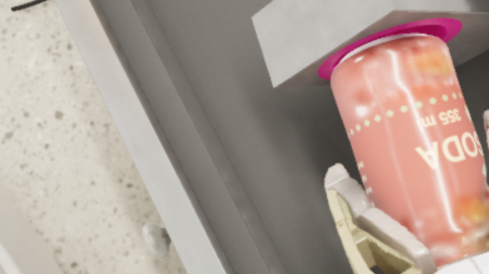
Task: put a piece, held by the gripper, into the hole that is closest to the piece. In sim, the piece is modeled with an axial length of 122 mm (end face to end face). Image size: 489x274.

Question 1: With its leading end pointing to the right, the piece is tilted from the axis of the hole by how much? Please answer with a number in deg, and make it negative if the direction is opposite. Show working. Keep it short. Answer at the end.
Leading end at (383, 50)
50 mm back along its center line: (413, 136)
If it were straight, that would be at (413, 135)
The difference has a component of 0.7 px to the left
At about 1.9 px/mm, that's 0.7 / 1.9 = 0.4 mm
Its back end leans asin(0.4 / 50) = 0° that way
So: 0

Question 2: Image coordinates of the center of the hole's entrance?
(390, 50)

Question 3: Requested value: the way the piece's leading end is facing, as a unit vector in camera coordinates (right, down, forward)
[-0.30, -0.93, 0.22]

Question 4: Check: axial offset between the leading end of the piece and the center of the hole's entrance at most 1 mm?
Yes

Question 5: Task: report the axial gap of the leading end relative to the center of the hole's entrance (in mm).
0.1

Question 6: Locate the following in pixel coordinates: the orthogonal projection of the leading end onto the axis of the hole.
(390, 50)

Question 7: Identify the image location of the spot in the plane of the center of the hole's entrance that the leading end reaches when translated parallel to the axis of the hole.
(383, 49)

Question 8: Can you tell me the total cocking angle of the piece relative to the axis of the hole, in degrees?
0
